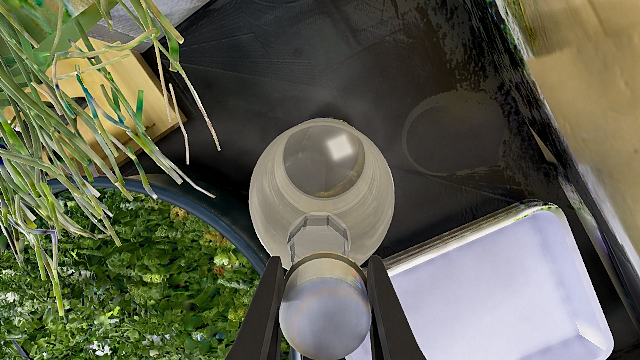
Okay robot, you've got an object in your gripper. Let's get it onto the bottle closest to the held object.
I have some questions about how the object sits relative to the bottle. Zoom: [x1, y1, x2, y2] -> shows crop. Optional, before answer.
[210, 170, 400, 360]
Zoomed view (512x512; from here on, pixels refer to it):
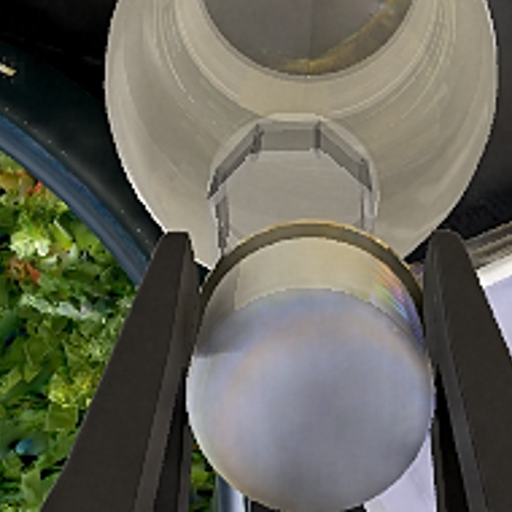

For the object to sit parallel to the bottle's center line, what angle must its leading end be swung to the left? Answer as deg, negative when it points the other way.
0

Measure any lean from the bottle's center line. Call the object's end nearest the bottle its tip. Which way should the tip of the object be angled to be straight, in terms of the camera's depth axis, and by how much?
Toward the camera, 4°

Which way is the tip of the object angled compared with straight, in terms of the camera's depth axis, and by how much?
Away from the camera, 4°

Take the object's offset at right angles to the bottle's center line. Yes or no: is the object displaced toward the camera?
No

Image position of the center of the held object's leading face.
(311, 334)

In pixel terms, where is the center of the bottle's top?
(291, 230)

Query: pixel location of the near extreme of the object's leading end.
(315, 218)

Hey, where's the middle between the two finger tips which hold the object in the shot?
(310, 250)

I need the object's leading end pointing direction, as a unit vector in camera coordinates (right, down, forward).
[0.02, -0.13, 0.99]

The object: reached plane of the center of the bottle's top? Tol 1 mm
No

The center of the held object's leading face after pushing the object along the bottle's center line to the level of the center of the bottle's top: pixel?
(311, 303)
